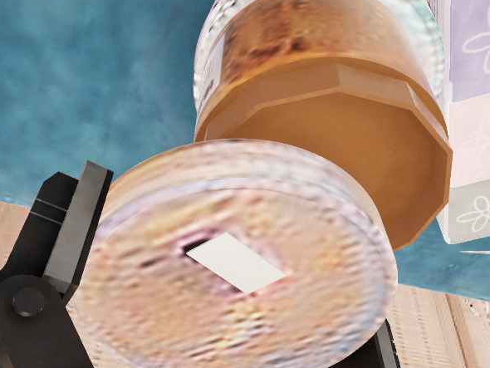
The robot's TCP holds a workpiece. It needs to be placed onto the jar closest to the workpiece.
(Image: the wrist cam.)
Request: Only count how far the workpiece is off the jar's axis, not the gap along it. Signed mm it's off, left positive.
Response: 25.4 mm
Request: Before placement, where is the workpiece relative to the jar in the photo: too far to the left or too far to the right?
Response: It's too far to the left.
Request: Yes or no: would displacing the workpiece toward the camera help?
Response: Yes
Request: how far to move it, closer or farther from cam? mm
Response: closer, 4.3 mm
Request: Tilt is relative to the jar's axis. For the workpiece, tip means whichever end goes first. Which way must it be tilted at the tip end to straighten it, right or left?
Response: right
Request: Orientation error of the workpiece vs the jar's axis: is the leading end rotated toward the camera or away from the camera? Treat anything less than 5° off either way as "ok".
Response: away
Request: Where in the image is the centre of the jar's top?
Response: (319, 200)
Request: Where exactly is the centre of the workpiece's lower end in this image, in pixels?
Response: (234, 266)
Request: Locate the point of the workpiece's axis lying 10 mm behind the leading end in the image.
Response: (235, 293)
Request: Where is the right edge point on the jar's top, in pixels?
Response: (451, 194)
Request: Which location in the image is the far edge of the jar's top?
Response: (314, 275)
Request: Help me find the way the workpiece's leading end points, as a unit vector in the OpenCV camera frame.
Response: [-0.04, -0.67, 0.74]
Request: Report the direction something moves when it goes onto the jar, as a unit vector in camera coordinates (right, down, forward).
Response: [0.03, -0.75, 0.66]
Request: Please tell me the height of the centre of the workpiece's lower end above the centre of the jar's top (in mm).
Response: 20.6 mm
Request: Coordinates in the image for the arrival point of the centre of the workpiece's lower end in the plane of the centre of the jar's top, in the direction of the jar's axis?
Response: (236, 213)
